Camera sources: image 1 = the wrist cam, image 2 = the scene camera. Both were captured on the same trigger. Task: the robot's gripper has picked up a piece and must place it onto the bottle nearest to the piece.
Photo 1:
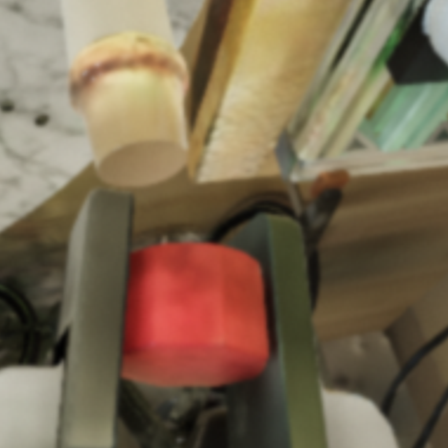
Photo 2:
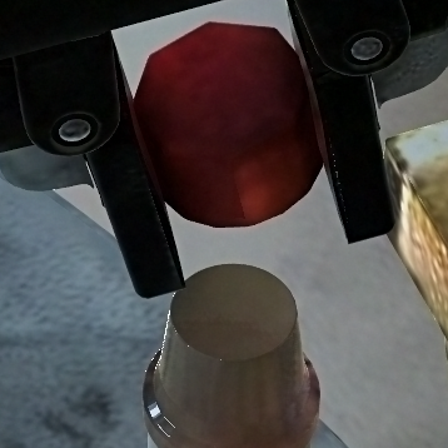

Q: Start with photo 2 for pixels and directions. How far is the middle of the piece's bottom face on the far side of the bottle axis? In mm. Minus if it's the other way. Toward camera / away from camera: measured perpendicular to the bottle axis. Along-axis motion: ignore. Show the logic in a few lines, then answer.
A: Photo 2: leading end at [238, 156], bottle at [233, 311]
Photo 1: leading end at [186, 273], bottle at [143, 165]
Let g be the gap along the axis, d the offset away from photo 2's camera, and s the offset to the right in photo 2
s ≈ -0.2 mm
In photo 2 it looks 21.2 mm out along the axis: 0.64 g + 0.77 d = 21.2
In photo 1 it looks 18.8 mm out along the axis: 0.88 g - 0.4 d + 0.27 s = 18.8
Solving: g = 24.6 mm, d = 7.1 mm
Final answer: 7.1
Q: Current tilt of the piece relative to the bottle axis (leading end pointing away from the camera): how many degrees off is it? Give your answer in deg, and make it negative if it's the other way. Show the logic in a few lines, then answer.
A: Leading end at [238, 156]
10 mm back along its center line: [226, 111]
If it were straight, that would be at [240, 106]
The difference has a component of 3.9 px closer to the camera
At about 5.41 px/mm, that's 3.9 / 5.41 = 0.7 mm
Its back end leans asin(0.7 / 10) = 4° that way, so its leading end points farther from the camera
Final answer: 4
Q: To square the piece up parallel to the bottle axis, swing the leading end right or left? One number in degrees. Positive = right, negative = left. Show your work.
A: Leading end at [238, 156]
10 mm back along its center line: [226, 111]
If it were straight, that would be at [240, 106]
The difference has a component of 13.8 px left
At about 7.41 px/mm, that's 13.8 / 7.41 = 1.9 mm
Its back end leans asin(1.9 / 10) = 11° that way, so its leading end points right
Final answer: -11
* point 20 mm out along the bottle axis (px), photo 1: [161, 263]
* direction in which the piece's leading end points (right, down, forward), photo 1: [0.01, -0.77, 0.63]
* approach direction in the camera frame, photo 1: [-0.18, -0.78, 0.60]
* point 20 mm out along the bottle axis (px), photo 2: [237, 217]
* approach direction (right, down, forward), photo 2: [-0.01, 0.65, 0.76]
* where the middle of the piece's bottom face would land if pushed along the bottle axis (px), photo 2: [233, 272]
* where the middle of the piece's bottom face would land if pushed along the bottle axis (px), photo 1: [160, 146]
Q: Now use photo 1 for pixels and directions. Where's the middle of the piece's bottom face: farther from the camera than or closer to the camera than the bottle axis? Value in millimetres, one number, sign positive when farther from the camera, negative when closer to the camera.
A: -5.9
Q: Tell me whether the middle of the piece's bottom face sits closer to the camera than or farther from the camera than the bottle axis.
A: closer
